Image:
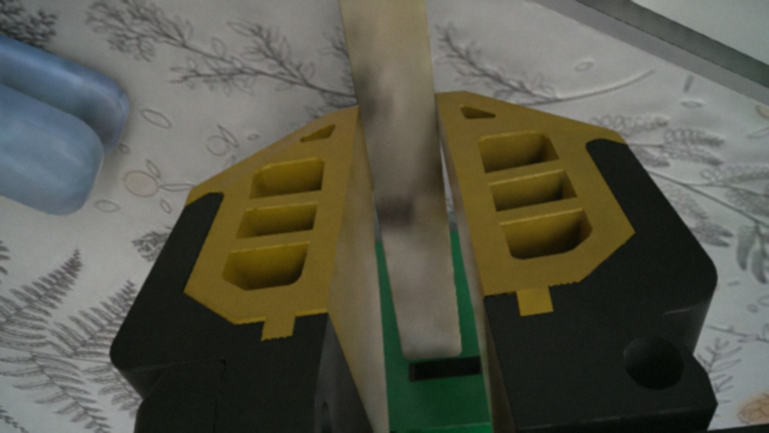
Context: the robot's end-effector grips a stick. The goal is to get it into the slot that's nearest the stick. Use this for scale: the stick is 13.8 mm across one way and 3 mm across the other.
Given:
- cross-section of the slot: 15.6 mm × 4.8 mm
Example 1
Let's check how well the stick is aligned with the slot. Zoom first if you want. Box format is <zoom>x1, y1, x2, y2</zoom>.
<zoom>330, 190, 540, 400</zoom>
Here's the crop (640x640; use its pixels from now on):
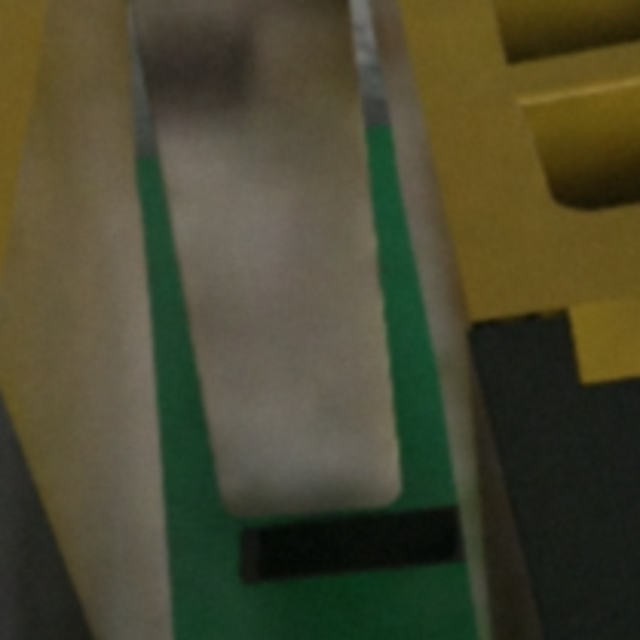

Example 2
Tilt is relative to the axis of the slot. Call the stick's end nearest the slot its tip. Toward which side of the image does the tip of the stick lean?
Left

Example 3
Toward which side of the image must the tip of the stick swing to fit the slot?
Right

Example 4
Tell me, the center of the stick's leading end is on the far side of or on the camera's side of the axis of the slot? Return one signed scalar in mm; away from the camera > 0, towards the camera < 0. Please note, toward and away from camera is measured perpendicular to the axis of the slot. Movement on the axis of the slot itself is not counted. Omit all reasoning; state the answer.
2

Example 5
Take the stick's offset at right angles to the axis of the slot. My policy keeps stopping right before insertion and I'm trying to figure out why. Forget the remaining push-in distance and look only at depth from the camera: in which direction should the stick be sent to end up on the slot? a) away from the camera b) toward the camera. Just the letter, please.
b

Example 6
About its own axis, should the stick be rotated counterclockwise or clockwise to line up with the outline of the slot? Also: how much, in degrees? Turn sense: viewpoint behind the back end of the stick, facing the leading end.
2° clockwise

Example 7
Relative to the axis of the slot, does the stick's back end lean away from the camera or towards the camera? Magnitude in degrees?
1° towards

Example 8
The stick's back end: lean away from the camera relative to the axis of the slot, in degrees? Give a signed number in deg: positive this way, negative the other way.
-1
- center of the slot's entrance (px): (355, 544)
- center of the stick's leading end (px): (312, 499)
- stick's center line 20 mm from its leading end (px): (287, 326)
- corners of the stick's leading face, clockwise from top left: (224, 491), (399, 477), (402, 508), (224, 522)
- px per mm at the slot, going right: 12.9
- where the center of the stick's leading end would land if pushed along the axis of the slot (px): (320, 528)
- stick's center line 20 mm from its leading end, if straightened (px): (265, 326)
